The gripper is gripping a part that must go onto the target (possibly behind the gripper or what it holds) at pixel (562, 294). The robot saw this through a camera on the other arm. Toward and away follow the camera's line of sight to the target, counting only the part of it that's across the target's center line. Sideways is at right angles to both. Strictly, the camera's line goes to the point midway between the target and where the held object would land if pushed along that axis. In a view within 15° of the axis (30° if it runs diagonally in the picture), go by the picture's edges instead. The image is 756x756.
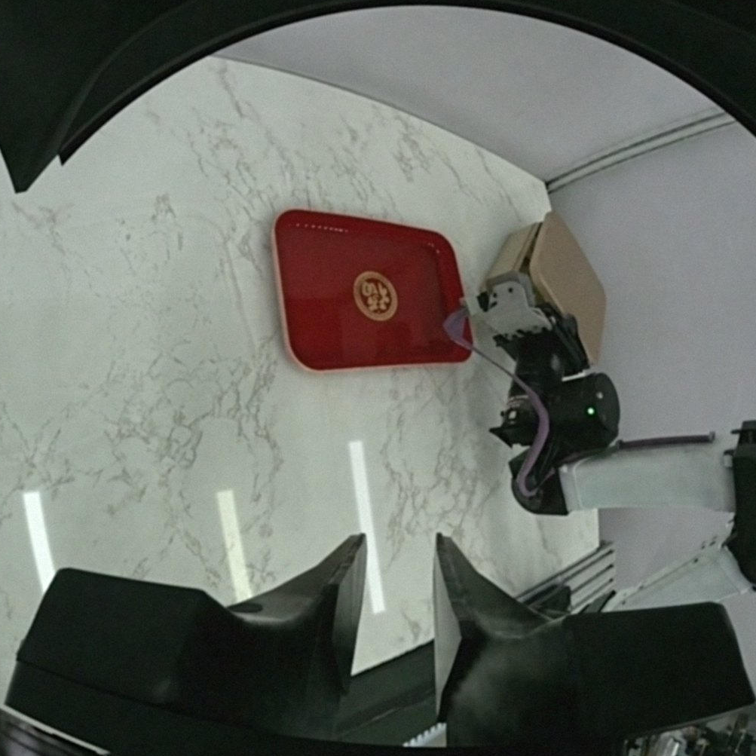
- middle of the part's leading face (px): [570, 286]
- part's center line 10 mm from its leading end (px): [576, 284]
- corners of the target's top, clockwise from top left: [542, 215], [598, 303], [579, 380], [510, 283]
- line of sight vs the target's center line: 63 degrees
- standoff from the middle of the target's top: 12.5 mm
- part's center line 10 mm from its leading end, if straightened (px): [575, 284]
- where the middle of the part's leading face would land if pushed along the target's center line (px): [563, 288]
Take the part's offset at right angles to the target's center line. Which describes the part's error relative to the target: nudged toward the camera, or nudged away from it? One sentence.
It's nudged away from the camera.
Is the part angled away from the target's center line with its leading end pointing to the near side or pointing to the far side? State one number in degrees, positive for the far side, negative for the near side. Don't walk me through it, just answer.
-4
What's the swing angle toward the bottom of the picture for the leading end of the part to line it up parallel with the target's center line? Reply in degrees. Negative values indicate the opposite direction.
0
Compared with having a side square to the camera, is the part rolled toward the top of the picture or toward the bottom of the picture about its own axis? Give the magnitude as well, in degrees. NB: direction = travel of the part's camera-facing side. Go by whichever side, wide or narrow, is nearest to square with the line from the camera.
down, 31 degrees
